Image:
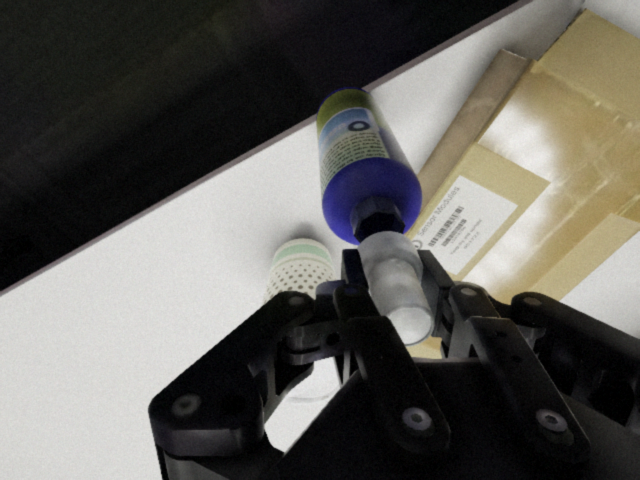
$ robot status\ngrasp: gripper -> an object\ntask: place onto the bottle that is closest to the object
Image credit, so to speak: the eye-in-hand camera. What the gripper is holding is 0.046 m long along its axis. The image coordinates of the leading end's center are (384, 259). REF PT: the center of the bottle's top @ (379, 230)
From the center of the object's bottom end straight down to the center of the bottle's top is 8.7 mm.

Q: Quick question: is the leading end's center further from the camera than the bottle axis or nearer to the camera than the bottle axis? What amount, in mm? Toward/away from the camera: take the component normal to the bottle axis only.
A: Further, 9.8 mm
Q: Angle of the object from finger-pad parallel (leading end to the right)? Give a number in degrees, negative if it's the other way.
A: 0
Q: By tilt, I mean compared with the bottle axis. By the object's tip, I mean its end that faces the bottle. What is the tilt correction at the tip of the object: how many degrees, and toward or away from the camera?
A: 8° toward the camera
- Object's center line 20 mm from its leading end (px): (393, 284)
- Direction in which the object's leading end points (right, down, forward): [-0.02, -0.46, 0.89]
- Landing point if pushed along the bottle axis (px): (381, 247)
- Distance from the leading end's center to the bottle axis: 9.9 mm
